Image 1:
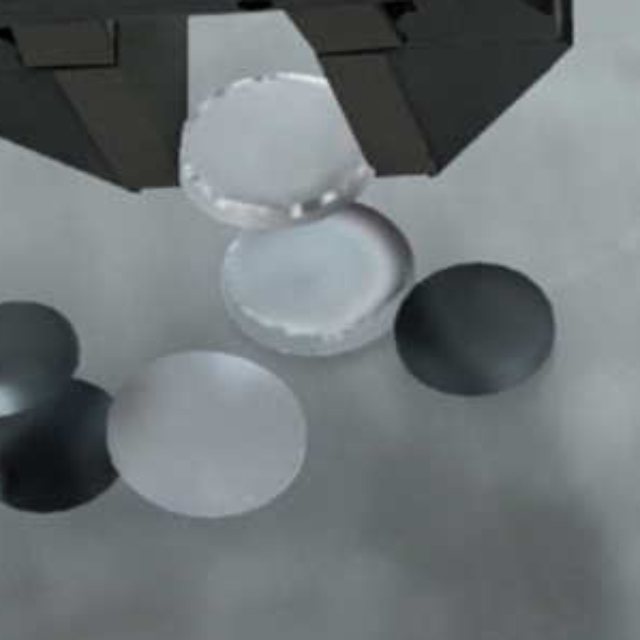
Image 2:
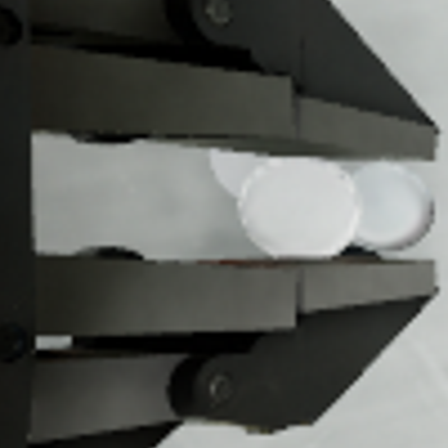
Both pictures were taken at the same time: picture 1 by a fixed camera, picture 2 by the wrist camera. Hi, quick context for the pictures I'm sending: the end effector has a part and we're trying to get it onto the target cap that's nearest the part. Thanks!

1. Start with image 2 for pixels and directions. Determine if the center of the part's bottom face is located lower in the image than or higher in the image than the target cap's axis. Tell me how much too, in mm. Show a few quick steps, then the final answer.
Leading end at (303, 208), target cap at (385, 208)
Gap along the axis ≈ 26.9 mm
Pushed straight on, it lands at (330, 202)
Its miss has a component of 6.4 px toward the top of the picture
Scale that way ≈ 4.72 px/mm
Offset = 6.4 / 4.72 = 1.4 mm
=> 1.4 mm higher

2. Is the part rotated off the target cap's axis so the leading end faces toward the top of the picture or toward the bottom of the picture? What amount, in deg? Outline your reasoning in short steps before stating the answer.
Leading end at (303, 208)
10 mm back along its center line: (295, 209)
If it were straight, that would be at (291, 210)
The difference has a component of 0.9 px toward the top of the picture
At about 5.87 px/mm, that's 0.9 / 5.87 = 0.2 mm
Its rear end leans asin(0.2 / 10) = 1° that way, so its leading end points toward the bottom of the picture
=> 1 degree down

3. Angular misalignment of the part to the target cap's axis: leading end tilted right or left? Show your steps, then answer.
Leading end at (303, 208)
10 mm back along its center line: (295, 209)
If it were straight, that would be at (291, 210)
The difference has a component of 4.6 px right
At about 6.65 px/mm, that's 4.6 / 6.65 = 0.7 mm
Its rear end leans asin(0.7 / 10) = 4° that way, so its leading end points left
=> left

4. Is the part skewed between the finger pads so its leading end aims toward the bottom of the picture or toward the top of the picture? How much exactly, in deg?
Hard to tell from this view: probably between 63 degrees up and 5 degrees down. A closer look or another angle would help.
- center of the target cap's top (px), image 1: (316, 264)
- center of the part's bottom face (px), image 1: (278, 159)
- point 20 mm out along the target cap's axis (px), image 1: (300, 127)
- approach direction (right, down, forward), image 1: [0.10, 0.67, 0.74]
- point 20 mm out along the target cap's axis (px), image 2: (372, 212)
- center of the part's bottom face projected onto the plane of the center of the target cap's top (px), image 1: (301, 344)

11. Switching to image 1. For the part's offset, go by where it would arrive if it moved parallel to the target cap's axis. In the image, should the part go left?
No

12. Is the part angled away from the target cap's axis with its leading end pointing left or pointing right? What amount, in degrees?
0 degrees
